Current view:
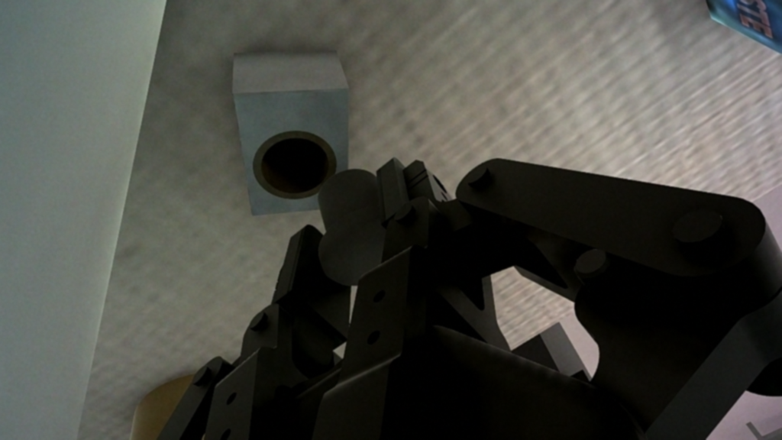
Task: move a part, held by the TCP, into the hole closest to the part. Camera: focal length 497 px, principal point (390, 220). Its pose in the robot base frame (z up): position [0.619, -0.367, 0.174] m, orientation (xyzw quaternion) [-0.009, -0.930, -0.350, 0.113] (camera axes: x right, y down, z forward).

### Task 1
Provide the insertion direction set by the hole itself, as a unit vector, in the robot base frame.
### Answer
[0.00, 0.00, -1.00]
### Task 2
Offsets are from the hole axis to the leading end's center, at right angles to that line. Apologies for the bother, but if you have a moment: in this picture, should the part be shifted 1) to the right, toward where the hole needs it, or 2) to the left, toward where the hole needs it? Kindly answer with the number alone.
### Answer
2
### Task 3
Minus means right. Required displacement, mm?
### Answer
15.8 mm
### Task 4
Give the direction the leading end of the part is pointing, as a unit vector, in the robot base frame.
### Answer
[0.11, -0.11, -0.99]
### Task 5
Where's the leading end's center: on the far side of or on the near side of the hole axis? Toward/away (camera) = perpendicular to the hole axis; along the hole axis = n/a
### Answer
far side
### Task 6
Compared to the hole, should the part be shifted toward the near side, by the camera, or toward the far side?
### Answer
Toward the near side, 2.4 mm.
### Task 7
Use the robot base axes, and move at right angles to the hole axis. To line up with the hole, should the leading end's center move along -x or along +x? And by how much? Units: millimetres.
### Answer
15.9 mm +x
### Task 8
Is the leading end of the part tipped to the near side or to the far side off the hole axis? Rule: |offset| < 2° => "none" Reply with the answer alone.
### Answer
near side
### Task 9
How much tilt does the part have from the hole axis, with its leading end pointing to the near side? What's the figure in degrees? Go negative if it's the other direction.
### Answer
7
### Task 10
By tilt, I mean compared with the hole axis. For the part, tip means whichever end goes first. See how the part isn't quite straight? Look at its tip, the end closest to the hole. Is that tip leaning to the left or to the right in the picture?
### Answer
Left
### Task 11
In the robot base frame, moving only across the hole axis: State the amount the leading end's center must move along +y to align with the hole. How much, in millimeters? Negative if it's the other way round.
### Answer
-0.4
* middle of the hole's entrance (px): (295, 166)
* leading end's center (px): (348, 191)
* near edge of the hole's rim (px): (288, 138)
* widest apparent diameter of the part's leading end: 65 px
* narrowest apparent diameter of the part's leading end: 45 px
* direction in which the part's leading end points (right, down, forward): [-0.31, -0.71, 0.63]
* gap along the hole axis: 15.8 mm
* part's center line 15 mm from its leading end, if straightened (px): (356, 221)
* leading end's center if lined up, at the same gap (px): (299, 195)
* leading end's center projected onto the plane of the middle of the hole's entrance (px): (341, 164)
